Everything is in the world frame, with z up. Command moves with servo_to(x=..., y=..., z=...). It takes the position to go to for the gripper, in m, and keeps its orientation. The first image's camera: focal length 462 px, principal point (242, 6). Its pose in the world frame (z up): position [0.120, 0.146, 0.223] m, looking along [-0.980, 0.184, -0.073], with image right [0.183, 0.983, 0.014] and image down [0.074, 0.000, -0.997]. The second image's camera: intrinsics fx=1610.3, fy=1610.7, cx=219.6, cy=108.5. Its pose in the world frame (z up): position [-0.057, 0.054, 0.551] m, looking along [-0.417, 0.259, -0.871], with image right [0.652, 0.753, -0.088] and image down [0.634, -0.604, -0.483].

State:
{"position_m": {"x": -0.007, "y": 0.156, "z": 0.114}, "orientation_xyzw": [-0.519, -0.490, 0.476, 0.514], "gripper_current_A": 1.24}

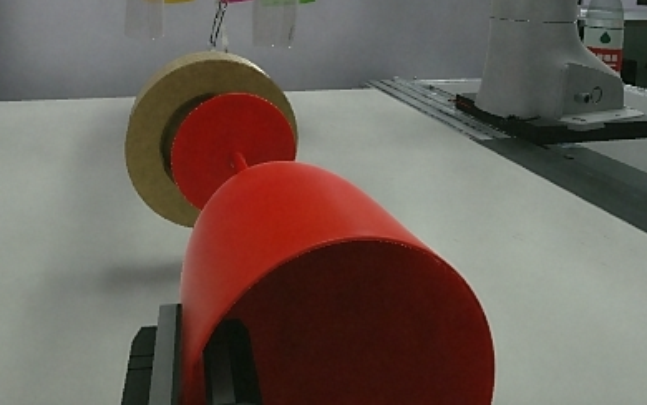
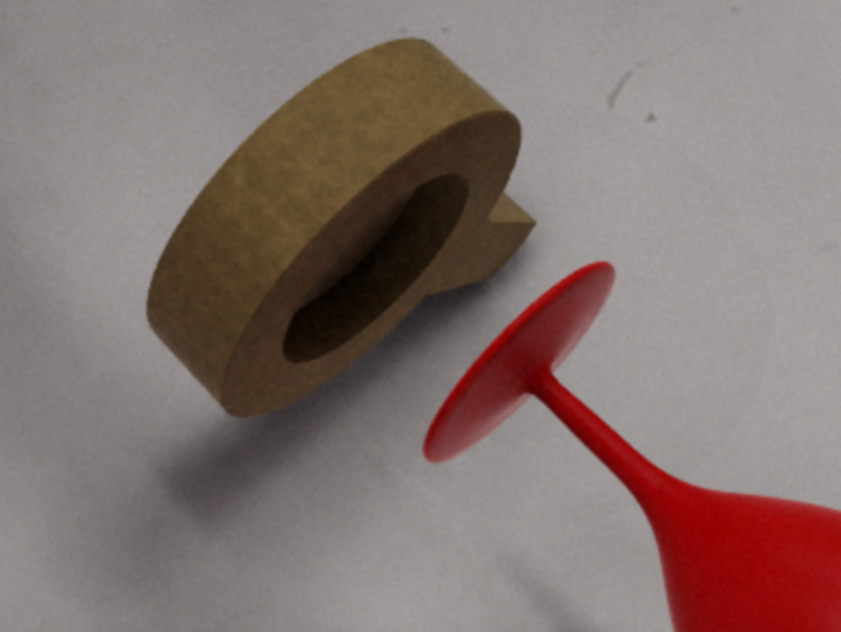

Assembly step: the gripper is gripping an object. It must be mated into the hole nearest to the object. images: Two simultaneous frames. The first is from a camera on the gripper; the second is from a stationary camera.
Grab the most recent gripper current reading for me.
1.24 A

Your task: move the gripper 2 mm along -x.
servo_to(x=-0.009, y=0.156, z=0.114)
